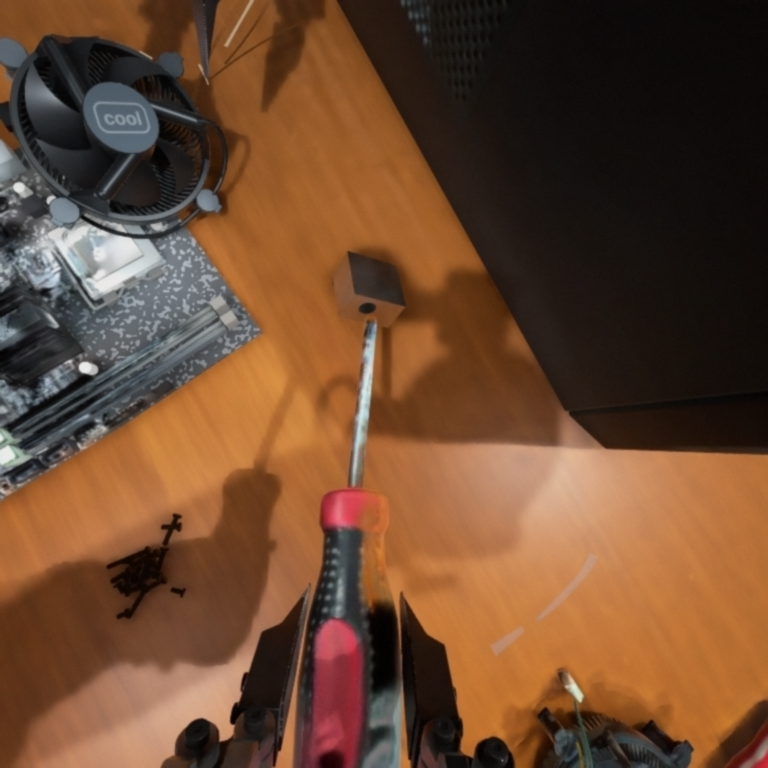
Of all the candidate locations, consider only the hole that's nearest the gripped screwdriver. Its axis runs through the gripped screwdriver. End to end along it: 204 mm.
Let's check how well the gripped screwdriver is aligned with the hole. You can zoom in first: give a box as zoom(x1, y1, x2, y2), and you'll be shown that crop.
zoom(330, 250, 440, 360)
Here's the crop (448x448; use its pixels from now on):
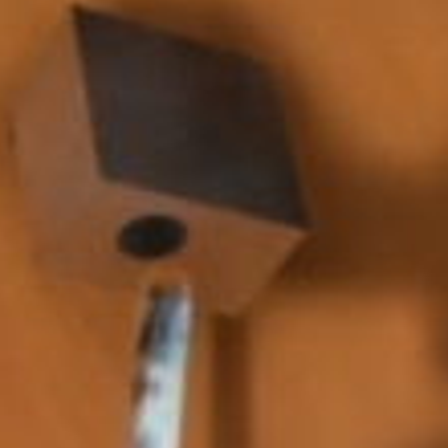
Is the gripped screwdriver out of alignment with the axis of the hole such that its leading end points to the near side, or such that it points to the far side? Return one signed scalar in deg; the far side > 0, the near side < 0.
-2
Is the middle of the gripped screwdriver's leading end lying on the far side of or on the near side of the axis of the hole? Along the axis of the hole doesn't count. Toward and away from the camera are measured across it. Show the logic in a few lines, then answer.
Leading end at (166, 275), hole at (152, 237)
Gap along the axis ≈ 18.1 mm
Pushed straight in, it lands at (147, 173)
Its miss has a component of 64.0 px to the near side
Scale that way ≈ 4.69 px/mm
Offset = 64.0 / 4.69 = 13.6 mm
Final answer: near side
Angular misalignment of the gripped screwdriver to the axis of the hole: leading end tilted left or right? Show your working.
Leading end at (166, 275)
20 mm back along its center line: (161, 405)
If it were straight, that would be at (188, 398)
The difference has a component of 28.2 px left
At about 7.85 px/mm, that's 28.2 / 7.85 = 3.6 mm
Its rear end leans asin(3.6 / 20) = 10° that way, so its leading end points right
Final answer: right
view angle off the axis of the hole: 50°
